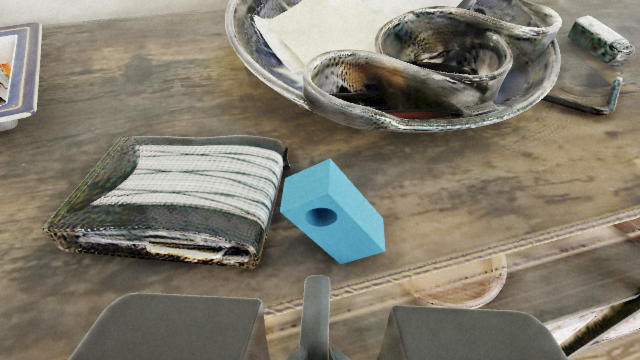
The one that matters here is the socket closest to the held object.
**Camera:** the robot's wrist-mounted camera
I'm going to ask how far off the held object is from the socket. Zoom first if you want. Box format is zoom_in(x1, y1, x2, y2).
zoom_in(240, 100, 500, 360)
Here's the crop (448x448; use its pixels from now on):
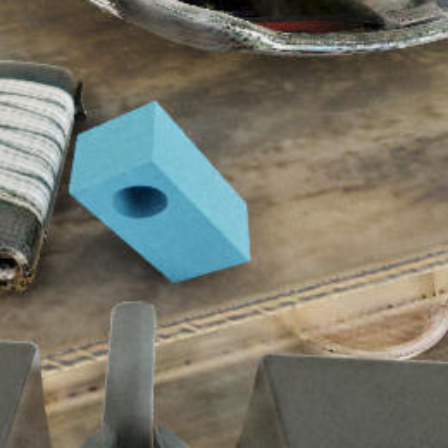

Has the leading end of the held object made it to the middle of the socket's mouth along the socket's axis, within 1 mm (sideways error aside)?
no

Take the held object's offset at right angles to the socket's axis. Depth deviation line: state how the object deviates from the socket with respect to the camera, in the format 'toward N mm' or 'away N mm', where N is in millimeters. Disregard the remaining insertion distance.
away 6.7 mm

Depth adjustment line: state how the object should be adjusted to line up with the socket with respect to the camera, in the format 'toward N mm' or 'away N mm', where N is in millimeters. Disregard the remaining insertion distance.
toward 6.7 mm

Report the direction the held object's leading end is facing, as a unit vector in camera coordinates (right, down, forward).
[0.05, -0.83, 0.55]

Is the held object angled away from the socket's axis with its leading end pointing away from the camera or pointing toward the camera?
toward

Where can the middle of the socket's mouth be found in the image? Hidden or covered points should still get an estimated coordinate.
(139, 202)

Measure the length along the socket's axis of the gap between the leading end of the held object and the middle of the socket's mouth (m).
0.0282 m

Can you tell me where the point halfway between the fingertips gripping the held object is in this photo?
(132, 440)

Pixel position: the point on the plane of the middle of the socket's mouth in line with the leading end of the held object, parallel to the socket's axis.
(139, 216)
